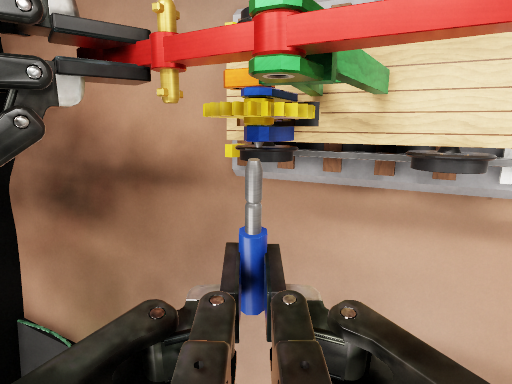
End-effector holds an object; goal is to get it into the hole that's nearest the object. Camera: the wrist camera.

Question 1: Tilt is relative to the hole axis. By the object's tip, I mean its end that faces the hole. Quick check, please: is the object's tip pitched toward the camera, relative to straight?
Yes
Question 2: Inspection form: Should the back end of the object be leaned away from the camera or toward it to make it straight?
The back end should be leaned 10.9° toward the camera.
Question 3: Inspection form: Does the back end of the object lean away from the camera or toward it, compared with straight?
The back end leans 10.9° away from the camera.
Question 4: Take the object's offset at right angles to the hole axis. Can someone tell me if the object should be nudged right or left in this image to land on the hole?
It should be nudged right.
